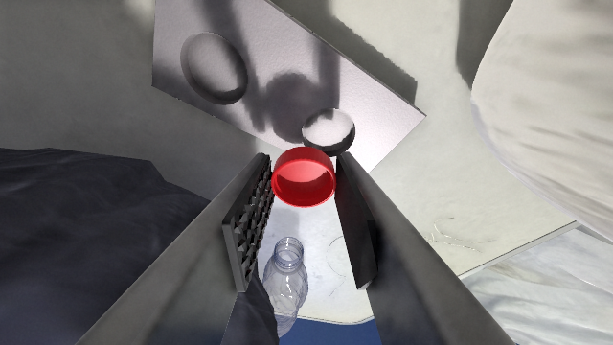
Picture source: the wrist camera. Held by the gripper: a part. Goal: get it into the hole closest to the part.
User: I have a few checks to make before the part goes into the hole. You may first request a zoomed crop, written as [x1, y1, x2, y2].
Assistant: [230, 40, 410, 220]
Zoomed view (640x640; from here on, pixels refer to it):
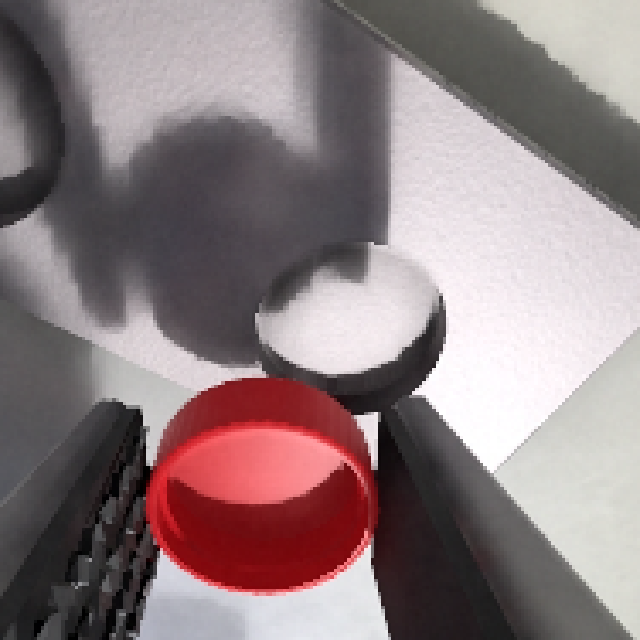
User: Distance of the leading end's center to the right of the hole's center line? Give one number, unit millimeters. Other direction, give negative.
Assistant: -13.7
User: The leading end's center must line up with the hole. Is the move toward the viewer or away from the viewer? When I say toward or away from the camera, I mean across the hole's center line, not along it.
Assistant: toward
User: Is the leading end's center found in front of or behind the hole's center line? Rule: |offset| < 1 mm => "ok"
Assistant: behind
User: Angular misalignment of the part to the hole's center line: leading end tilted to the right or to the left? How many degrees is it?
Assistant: left, 1°
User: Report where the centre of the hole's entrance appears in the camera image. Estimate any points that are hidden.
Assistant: [349, 337]
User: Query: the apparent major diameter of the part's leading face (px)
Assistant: 211 px
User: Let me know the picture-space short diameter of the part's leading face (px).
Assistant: 168 px
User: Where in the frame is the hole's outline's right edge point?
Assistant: [446, 332]
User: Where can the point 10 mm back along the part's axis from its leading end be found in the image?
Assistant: [262, 510]
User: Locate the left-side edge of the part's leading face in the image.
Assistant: [159, 468]
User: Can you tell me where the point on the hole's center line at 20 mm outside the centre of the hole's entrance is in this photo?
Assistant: [359, 403]
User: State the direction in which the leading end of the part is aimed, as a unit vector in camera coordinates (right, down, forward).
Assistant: [0.01, -0.62, 0.79]
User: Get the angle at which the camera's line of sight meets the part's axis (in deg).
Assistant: 38°
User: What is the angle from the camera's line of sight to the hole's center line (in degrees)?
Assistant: 28°
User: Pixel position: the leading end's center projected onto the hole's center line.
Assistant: [360, 416]
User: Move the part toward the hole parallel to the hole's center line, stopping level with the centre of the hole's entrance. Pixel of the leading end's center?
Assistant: [268, 381]
